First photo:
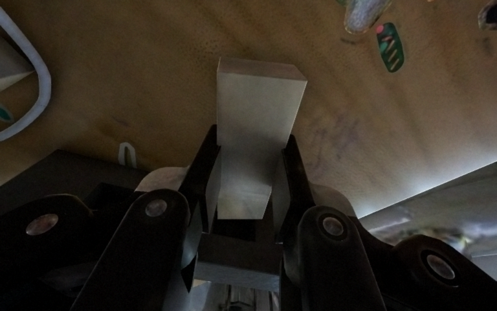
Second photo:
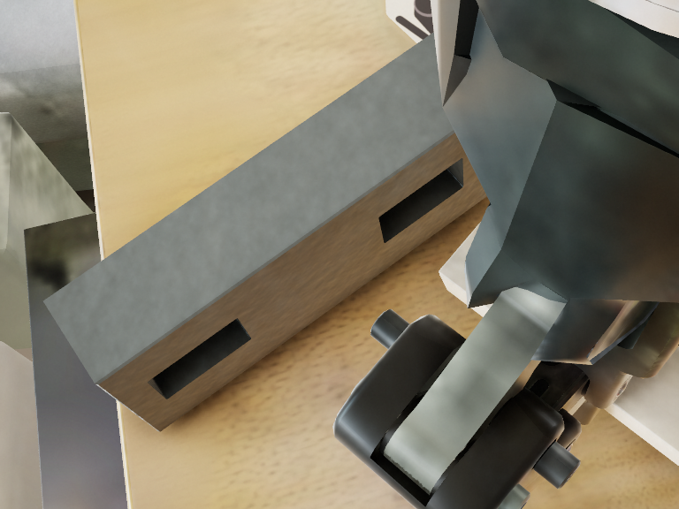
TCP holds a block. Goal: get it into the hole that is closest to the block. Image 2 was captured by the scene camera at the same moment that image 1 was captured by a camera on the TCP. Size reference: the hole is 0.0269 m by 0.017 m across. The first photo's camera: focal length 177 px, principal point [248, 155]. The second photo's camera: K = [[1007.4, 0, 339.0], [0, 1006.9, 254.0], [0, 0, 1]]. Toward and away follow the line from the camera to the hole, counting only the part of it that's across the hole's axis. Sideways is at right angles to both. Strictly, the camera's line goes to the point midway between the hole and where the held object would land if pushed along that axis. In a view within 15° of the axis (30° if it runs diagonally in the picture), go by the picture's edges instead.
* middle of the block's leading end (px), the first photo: [239, 207]
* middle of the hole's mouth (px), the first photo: [235, 224]
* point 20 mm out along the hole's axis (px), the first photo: [245, 206]
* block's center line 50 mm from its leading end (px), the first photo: [250, 136]
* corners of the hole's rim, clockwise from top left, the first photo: [217, 208], [255, 217], [255, 242], [211, 233]
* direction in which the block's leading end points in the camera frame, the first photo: [-0.11, 0.74, 0.66]
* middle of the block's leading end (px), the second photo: [472, 244]
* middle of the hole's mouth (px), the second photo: [422, 201]
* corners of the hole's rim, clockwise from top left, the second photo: [378, 217], [462, 157], [463, 186], [384, 243]
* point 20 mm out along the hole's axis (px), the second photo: [470, 256]
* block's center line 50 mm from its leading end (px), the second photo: [636, 364]
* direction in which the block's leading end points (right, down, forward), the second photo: [-0.72, -0.56, 0.41]
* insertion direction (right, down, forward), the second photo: [-0.58, -0.72, 0.38]
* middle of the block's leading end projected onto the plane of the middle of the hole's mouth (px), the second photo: [430, 196]
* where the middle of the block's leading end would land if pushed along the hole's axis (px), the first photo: [231, 223]
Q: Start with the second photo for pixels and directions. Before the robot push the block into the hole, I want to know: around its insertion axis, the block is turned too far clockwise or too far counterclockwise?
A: Too far counterclockwise
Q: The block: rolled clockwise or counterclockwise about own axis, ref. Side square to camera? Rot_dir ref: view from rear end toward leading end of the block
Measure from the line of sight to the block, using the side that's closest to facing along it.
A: clockwise
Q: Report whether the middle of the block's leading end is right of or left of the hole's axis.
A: right
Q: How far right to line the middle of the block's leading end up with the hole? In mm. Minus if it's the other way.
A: -2
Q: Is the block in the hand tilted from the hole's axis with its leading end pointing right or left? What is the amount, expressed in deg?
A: left, 12°
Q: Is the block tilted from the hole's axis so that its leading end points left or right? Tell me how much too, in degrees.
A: left, 12°
